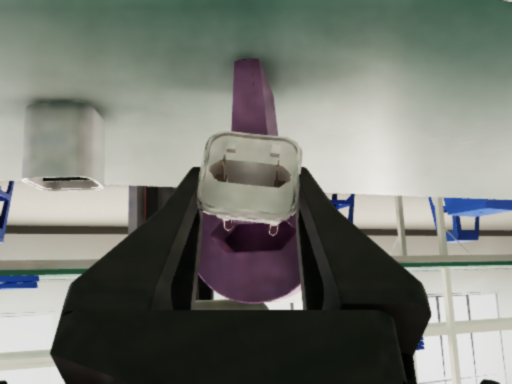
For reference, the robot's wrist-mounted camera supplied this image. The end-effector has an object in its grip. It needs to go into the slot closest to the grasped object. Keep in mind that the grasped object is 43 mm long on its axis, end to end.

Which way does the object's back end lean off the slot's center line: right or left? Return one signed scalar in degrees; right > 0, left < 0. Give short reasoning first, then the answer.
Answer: Leading end at (250, 230)
30 mm back along its center line: (250, 189)
If it were straight, that would be at (234, 221)
The difference has a component of 14.0 px right
At about 2.85 px/mm, that's 14.0 / 2.85 = 4.9 mm
Its back end leans asin(4.9 / 30) = 9° that way, so its leading end points left
Answer: 9

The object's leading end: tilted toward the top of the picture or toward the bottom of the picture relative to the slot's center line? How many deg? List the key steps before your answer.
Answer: Leading end at (250, 230)
30 mm back along its center line: (250, 189)
If it were straight, that would be at (234, 221)
The difference has a component of 32.3 px toward the top of the picture
At about 2.87 px/mm, that's 32.3 / 2.87 = 11.3 mm
Its back end leans asin(11.3 / 30) = 22° that way, so its leading end points toward the bottom of the picture
Answer: down, 22°
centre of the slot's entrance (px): (252, 233)
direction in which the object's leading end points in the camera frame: [0.00, 0.53, 0.85]
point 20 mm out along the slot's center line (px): (242, 227)

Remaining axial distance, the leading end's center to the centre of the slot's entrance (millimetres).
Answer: Can't tell exactly when looking along the axis: probably 0 to 13 mm. A side view would help.
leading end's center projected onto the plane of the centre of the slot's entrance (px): (252, 231)
